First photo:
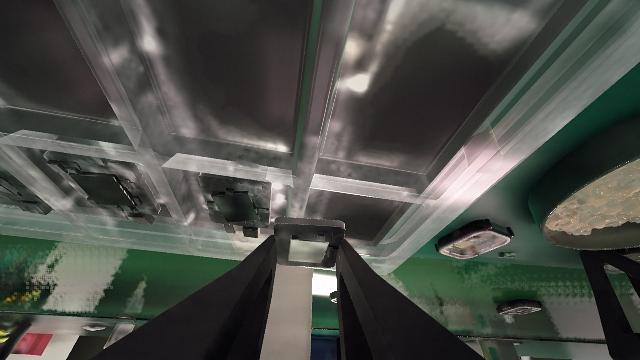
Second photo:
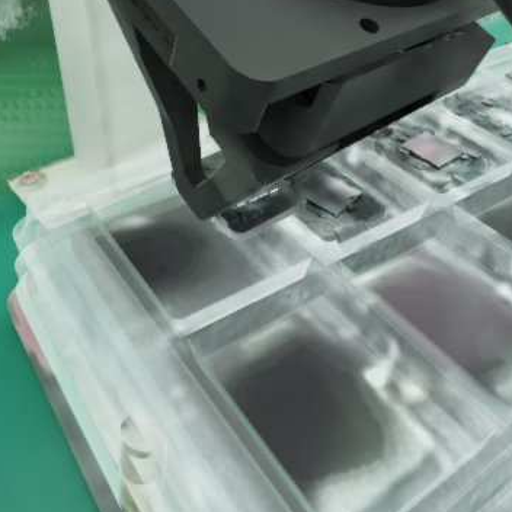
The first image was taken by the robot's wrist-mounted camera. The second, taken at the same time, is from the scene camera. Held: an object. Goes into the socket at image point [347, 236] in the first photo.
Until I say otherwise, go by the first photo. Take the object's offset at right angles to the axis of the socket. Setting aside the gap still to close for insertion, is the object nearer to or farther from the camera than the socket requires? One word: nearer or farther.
nearer

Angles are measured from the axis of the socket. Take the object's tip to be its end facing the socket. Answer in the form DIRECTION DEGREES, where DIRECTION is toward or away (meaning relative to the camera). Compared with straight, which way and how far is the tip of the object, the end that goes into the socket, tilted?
away 4

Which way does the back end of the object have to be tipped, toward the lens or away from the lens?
Away from the lens

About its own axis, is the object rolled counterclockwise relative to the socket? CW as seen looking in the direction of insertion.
Yes

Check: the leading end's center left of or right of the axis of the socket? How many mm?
Left, 18 mm

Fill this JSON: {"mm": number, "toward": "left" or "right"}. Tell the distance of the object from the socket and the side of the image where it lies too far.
{"mm": 18, "toward": "left"}

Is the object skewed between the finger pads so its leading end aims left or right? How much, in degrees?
0°

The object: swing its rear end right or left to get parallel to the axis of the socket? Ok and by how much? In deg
Left, 1°
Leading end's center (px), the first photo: (307, 242)
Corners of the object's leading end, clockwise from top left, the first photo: (274, 215), (345, 220), (333, 262), (277, 259)
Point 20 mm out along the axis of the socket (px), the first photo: (349, 280)
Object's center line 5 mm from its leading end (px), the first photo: (307, 252)
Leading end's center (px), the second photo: (237, 192)
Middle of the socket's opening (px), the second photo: (192, 225)
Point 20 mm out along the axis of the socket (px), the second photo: (189, 172)
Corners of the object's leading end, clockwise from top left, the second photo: (167, 179), (236, 150), (309, 206), (238, 244)
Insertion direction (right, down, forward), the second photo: [-0.04, 0.87, 0.50]
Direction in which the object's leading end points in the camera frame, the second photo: [-0.08, 0.84, 0.54]
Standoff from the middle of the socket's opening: 4 mm
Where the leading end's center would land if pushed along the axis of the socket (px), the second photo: (237, 202)
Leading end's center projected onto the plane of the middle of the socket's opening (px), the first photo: (308, 234)
